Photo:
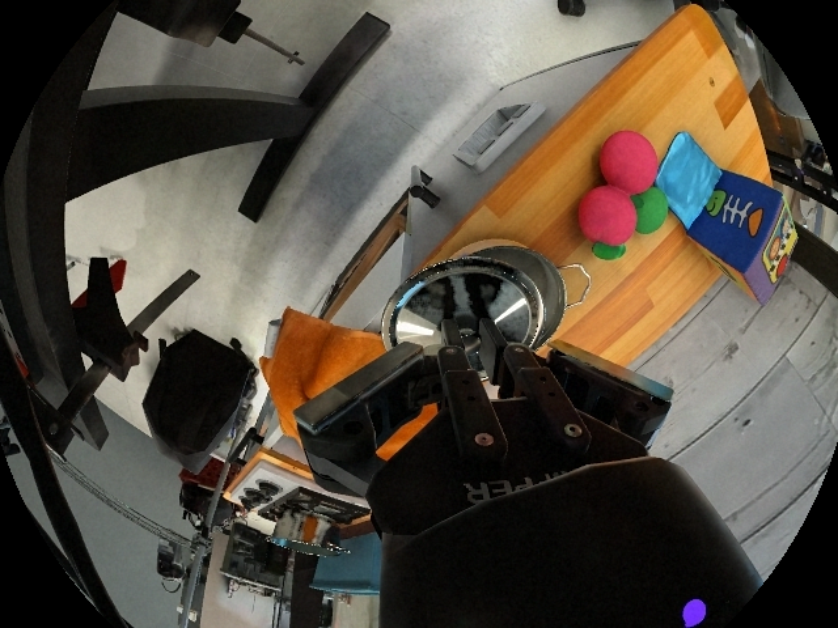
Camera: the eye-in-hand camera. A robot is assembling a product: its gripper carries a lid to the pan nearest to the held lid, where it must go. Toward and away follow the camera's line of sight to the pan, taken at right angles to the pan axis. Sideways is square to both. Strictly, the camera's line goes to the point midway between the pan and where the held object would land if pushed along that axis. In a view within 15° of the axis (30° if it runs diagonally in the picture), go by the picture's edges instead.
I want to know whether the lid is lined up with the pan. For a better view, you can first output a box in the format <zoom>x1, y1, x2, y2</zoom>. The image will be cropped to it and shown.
<zoom>280, 50, 640, 410</zoom>
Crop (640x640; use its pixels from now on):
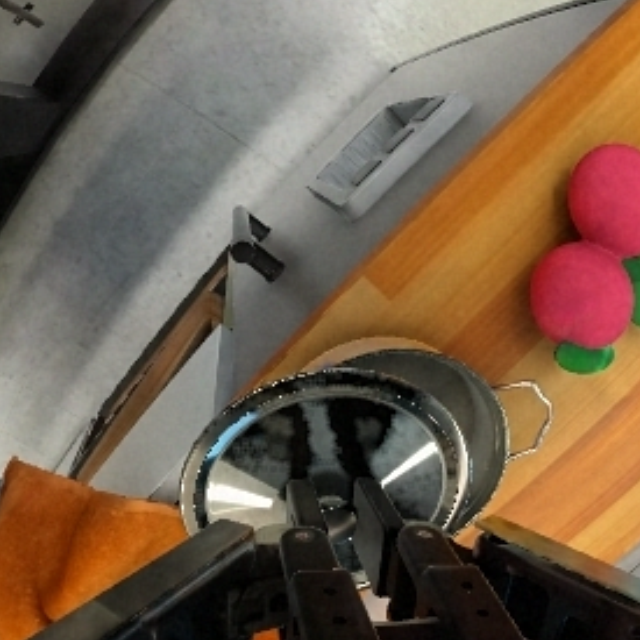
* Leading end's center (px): (328, 499)
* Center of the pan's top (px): (390, 471)
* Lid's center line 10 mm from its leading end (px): (332, 519)
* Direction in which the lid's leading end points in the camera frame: [-0.01, -0.61, 0.79]
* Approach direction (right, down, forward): [-0.01, -0.57, 0.82]
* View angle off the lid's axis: 42°
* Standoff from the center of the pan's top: 22 mm
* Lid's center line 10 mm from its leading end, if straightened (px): (332, 518)
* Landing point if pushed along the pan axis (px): (320, 462)
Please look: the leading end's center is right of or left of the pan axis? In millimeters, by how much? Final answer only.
24 mm left
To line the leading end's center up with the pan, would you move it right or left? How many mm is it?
24 mm right
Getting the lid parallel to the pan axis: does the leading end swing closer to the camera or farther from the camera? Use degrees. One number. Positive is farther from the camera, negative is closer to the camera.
3
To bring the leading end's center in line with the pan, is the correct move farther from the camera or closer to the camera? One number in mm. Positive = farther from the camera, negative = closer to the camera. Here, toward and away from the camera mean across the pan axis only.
14
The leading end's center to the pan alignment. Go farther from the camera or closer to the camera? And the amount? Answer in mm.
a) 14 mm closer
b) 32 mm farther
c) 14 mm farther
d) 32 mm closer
c
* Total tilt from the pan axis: 3°
